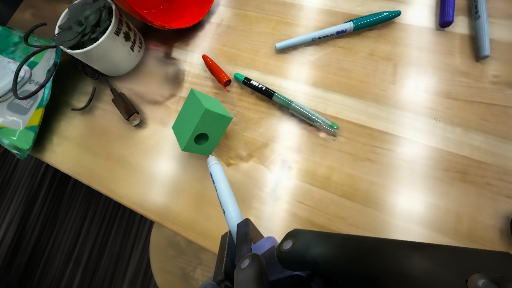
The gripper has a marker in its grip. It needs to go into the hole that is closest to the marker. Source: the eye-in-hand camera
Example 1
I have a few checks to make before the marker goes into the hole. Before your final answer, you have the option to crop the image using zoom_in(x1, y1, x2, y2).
zoom_in(150, 110, 250, 210)
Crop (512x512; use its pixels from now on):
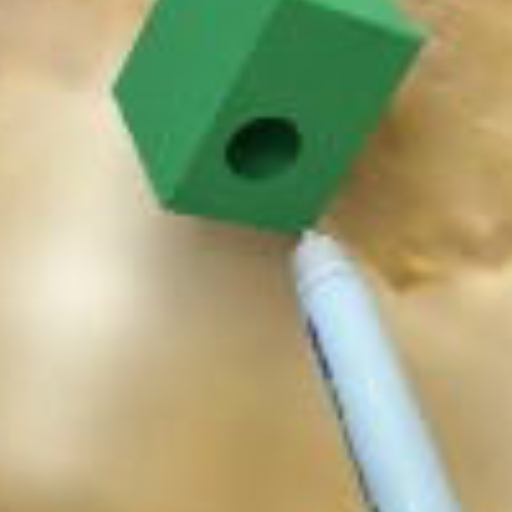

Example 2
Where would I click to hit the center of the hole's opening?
[263, 149]

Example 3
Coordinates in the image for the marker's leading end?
[306, 230]

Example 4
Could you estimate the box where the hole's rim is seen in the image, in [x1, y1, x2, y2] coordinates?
[225, 117, 300, 180]

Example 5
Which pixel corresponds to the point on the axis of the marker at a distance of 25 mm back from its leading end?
[346, 333]

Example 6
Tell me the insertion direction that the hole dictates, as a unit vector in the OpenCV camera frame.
[-0.49, -0.58, 0.66]

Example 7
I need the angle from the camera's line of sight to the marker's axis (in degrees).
41°

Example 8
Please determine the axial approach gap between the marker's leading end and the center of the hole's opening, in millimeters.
21 mm

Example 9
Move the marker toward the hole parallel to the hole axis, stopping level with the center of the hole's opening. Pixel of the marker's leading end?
[266, 158]

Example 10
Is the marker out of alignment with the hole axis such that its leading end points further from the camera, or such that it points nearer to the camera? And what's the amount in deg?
Further, 4°

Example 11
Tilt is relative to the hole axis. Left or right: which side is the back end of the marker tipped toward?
Left

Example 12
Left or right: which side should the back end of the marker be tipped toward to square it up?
Right

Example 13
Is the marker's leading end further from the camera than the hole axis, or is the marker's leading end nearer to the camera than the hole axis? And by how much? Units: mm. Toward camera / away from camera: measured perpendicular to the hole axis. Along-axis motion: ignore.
Further, 2 mm

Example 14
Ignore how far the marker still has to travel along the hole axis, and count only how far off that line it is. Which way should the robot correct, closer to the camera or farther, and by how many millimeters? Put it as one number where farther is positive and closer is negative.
-2 mm
